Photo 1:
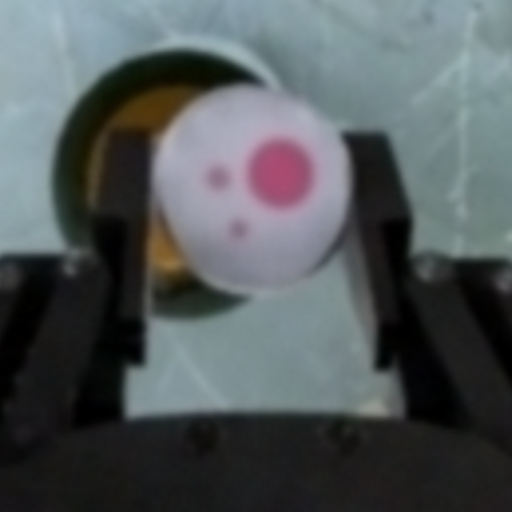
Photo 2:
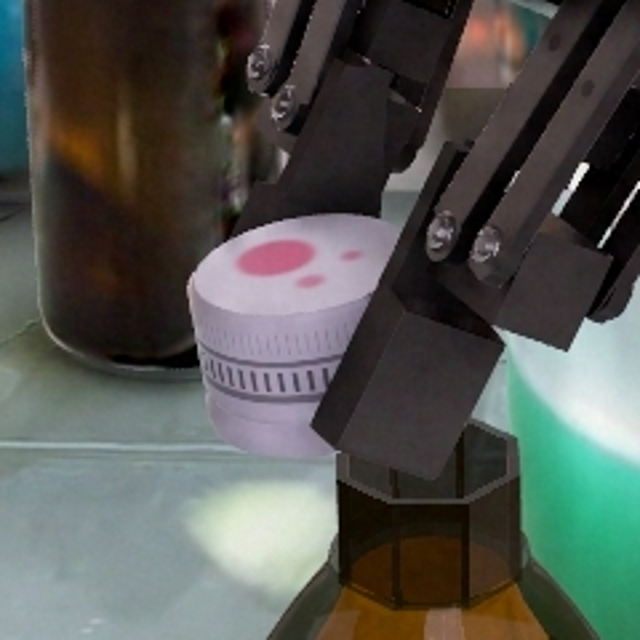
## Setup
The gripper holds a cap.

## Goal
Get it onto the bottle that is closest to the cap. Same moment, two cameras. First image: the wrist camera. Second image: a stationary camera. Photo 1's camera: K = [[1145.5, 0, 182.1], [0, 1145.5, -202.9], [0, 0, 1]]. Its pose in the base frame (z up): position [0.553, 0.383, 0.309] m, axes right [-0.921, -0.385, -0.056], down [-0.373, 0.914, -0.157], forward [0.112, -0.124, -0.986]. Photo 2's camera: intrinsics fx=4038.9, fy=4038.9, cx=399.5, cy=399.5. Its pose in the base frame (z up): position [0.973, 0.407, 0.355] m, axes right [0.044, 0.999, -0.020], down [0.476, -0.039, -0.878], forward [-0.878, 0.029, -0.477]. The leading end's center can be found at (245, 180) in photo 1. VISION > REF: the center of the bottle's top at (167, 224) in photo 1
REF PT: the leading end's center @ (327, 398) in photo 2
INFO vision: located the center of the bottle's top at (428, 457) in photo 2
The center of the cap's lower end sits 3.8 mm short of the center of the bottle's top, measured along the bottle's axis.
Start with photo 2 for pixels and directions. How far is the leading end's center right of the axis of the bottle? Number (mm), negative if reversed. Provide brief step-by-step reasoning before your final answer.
Leading end at (327, 398), bottle at (428, 457)
Gap along the axis ≈ 3.8 mm
Pushed straight on, it lands at (328, 426)
Its miss has a component of 99.4 px left
Scale that way ≈ 8.26 px/mm
Offset = 99.4 / 8.26 = 12.0 mm
=> -12.0
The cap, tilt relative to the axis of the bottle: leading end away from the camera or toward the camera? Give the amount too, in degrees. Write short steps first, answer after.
Leading end at (327, 398)
10 mm back along its center line: (314, 326)
If it were straight, that would be at (325, 325)
The difference has a component of 0.7 px away from the camera
At about 3.83 px/mm, that's 0.7 / 3.83 = 0.2 mm
Its back end leans asin(0.2 / 10) = 1° that way, so its leading end points toward the camera
=> Toward, 1°
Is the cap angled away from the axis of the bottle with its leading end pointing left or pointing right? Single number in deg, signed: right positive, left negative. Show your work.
Leading end at (327, 398)
10 mm back along its center line: (314, 326)
If it were straight, that would be at (325, 325)
The difference has a component of 10.8 px left
At about 8.3 px/mm, that's 10.8 / 8.3 = 1.3 mm
Its back end leans asin(1.3 / 10) = 7° that way, so its leading end points right
=> +7
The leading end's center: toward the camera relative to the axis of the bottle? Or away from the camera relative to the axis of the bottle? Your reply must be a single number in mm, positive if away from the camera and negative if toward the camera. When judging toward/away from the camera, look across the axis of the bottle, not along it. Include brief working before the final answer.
Photo 2: leading end at (327, 398), bottle at (428, 457)
Photo 1: leading end at (245, 180), bottle at (167, 224)
Let g be the gap along the axis, d the offset away from photo 2's camera, and s the offset to the right in photo 2
s ≈ -12.0 mm
In photo 2 it looks 7.4 mm out along the axis: 0.87 g + 0.49 d + 0.01 s = 7.4
In photo 1 it looks 9.6 mm across the axis (right is positive): 1.0 d - 0.09 s = 9.6
Solving: g = 3.8 mm, d = 8.5 mm
=> +8.5
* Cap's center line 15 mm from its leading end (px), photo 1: (252, 186)
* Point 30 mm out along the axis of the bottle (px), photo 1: (151, 271)
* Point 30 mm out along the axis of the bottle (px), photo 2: (424, 233)
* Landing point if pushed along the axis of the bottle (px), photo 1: (245, 176)
